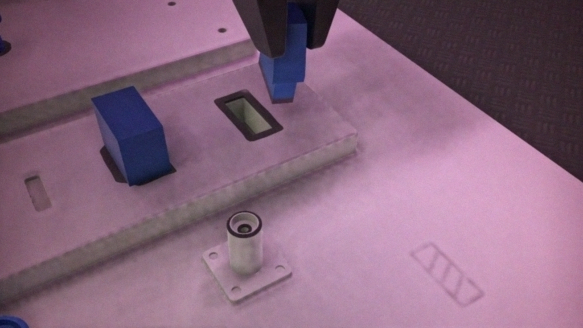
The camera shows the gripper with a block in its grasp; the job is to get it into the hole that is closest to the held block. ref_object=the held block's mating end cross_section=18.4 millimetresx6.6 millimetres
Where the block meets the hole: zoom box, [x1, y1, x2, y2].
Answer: [180, 0, 420, 240]
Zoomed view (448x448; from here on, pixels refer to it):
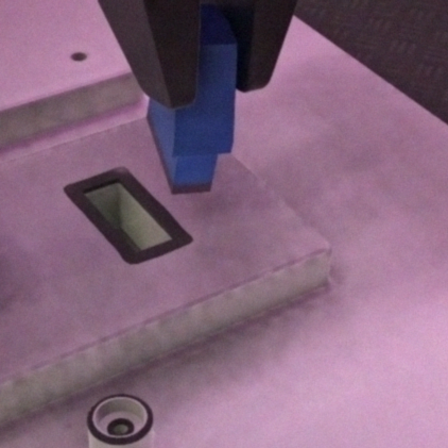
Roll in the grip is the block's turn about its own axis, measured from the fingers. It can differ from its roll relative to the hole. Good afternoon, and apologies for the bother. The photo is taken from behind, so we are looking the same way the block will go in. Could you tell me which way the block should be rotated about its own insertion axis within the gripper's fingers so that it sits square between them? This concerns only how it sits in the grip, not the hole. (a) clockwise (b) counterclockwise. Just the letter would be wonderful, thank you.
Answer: b
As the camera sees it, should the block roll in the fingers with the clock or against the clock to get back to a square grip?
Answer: against the clock
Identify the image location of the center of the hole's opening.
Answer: [127, 213]
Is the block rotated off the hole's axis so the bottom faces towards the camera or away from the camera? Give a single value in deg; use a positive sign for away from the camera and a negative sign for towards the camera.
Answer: 8
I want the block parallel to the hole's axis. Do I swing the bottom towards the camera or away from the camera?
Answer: towards
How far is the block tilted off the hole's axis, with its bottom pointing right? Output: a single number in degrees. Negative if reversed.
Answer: -7
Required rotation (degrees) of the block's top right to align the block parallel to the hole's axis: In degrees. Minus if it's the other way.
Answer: -7
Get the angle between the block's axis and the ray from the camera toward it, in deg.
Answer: 48°
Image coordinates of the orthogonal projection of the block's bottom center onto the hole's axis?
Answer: [125, 173]
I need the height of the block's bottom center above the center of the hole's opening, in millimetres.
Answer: 8.2 mm
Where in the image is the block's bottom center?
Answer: [177, 153]
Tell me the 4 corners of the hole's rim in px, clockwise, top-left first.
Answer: [80, 190], [118, 177], [176, 237], [135, 253]
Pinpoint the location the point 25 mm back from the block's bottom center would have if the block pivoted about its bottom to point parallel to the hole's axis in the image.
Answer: [177, 15]
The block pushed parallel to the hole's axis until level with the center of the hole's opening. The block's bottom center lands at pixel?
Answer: [177, 193]
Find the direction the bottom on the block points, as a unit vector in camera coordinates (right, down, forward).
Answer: [-0.15, 0.63, 0.76]
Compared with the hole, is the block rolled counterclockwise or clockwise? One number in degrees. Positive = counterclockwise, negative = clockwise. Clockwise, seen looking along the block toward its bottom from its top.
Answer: -16
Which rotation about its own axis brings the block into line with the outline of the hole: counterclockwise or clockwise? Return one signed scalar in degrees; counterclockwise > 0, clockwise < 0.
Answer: 16
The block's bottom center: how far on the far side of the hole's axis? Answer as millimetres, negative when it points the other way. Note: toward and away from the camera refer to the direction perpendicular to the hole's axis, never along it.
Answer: 5.3
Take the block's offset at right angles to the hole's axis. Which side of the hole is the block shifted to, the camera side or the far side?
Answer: The far side, 5.3 mm.
